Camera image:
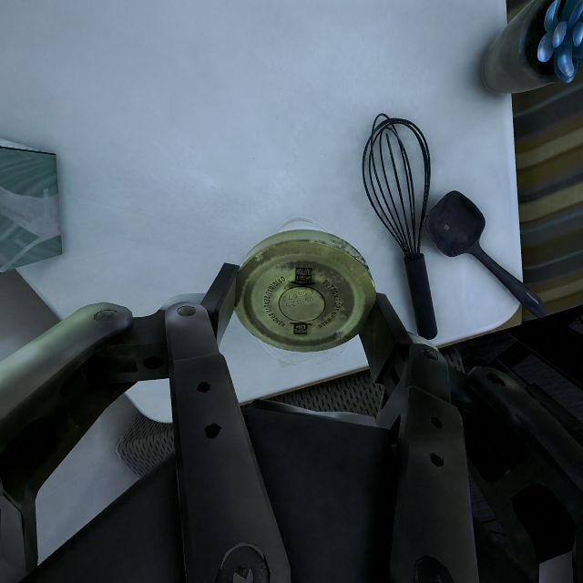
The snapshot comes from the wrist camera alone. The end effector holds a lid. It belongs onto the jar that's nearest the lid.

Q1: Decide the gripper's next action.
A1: Swing the lid's rear end 2° right and 14° towards the camera, pivoting on its leading end. Shift the lid 27.7 mm away from the camera. Then slide it straight on.
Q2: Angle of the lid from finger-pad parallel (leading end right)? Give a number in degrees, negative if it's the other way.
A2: 0
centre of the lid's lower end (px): (303, 292)
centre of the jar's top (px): (304, 325)
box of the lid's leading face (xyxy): [236, 228, 371, 338]
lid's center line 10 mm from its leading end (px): (302, 305)
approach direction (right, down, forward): [0.03, -0.39, 0.92]
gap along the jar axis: 14.2 mm
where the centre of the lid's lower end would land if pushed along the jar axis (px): (302, 281)
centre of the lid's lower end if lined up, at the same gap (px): (304, 339)
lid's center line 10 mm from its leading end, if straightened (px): (303, 300)
